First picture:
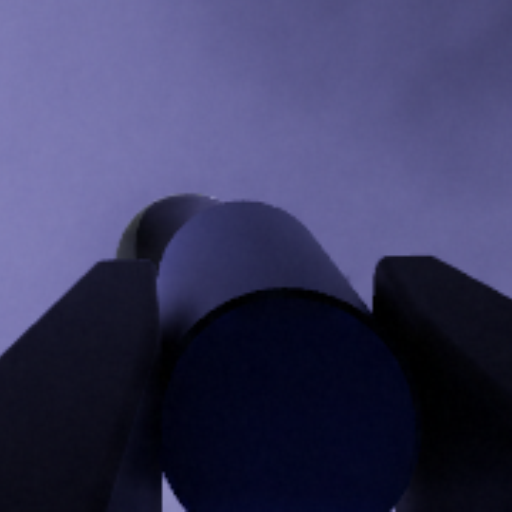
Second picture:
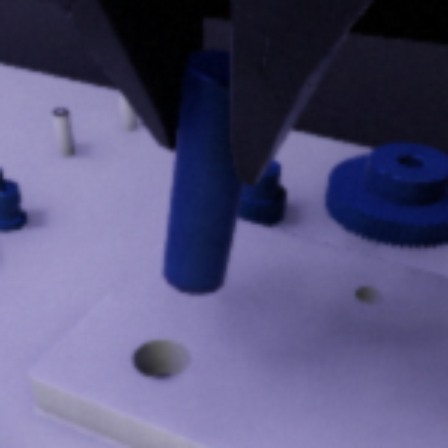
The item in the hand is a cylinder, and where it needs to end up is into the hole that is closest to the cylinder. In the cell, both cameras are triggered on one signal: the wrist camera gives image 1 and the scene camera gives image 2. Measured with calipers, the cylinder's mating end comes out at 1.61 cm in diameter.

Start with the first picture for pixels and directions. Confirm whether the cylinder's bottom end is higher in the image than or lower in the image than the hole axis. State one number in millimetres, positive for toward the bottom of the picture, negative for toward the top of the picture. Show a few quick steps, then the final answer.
Leading end at (243, 286), hole at (189, 269)
Gap along the axis ≈ 28.4 mm
Pushed straight in, it lands at (265, 237)
Its miss has a component of 33.7 px toward the top of the picture
Scale that way ≈ 8.95 px/mm
Offset = 33.7 / 8.95 = 3.8 mm
Answer: -3.8
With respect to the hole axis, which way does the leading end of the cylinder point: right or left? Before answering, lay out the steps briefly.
Leading end at (243, 286)
30 mm back along its center line: (266, 355)
If it were straight, that would be at (208, 365)
The difference has a component of 57.9 px right
At about 13.73 px/mm, that's 57.9 / 13.73 = 4.2 mm
Its tail end leans asin(4.2 / 30) = 8° that way, so its leading end points left
Answer: left
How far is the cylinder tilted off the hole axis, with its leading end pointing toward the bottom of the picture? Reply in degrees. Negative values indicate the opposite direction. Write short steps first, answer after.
Leading end at (243, 286)
30 mm back along its center line: (266, 355)
If it were straight, that would be at (208, 365)
The difference has a component of 11.5 px toward the top of the picture
At about 13.82 px/mm, that's 11.5 / 13.82 = 0.8 mm
Its tail end leans asin(0.8 / 30) = 2° that way, so its leading end points toward the bottom of the picture
Answer: 2
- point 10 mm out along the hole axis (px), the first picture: (177, 286)
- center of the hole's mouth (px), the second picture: (162, 358)
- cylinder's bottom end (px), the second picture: (193, 276)
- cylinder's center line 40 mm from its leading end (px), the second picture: (219, 116)
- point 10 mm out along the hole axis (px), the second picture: (160, 330)
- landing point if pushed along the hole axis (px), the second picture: (194, 360)
